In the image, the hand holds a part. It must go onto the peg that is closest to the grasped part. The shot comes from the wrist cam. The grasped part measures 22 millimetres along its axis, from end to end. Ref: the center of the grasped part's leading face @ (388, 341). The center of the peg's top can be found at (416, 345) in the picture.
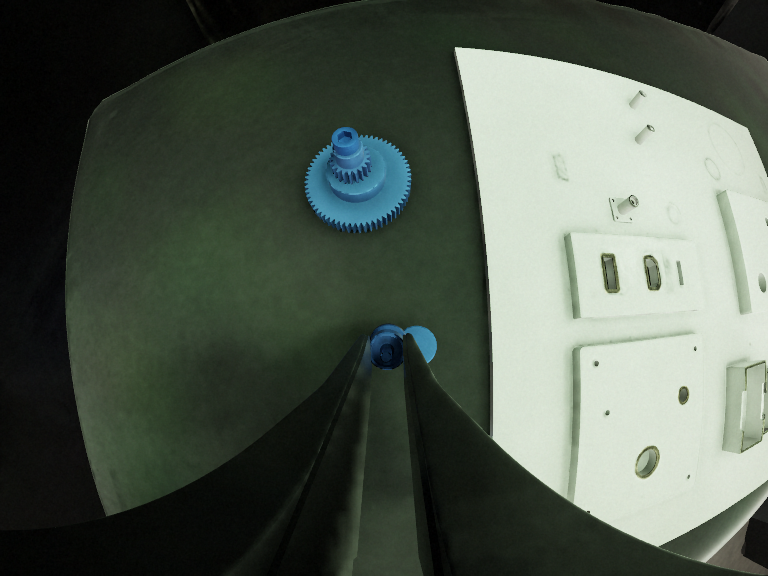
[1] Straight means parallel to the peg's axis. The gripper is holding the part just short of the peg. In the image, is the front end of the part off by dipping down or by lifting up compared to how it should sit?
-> up
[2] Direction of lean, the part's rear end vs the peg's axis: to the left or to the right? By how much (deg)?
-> 1° left
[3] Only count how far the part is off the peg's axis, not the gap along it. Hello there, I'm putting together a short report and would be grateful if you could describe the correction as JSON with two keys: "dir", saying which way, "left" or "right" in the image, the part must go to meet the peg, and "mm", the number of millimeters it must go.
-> {"dir": "right", "mm": 10.8}
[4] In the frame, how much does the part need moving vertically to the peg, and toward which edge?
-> 1.6 mm, toward the bottom edge
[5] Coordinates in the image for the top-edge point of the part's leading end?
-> (388, 323)
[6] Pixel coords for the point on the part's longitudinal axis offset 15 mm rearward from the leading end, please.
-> (386, 351)
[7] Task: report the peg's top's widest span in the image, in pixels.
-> 41
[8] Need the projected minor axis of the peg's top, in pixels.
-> 40
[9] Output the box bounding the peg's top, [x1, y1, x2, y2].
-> [395, 325, 436, 366]
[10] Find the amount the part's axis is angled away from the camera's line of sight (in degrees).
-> 13
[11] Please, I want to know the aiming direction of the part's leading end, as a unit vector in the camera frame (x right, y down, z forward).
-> [0.05, -0.07, 1.00]
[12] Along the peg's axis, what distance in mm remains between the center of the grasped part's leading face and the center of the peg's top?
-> Can't tell exactly from nearly end-on: probably 0 to 11 mm. A look from the side would help.
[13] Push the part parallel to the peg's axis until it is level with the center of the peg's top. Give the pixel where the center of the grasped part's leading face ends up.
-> (388, 342)
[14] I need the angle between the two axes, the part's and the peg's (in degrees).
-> 15
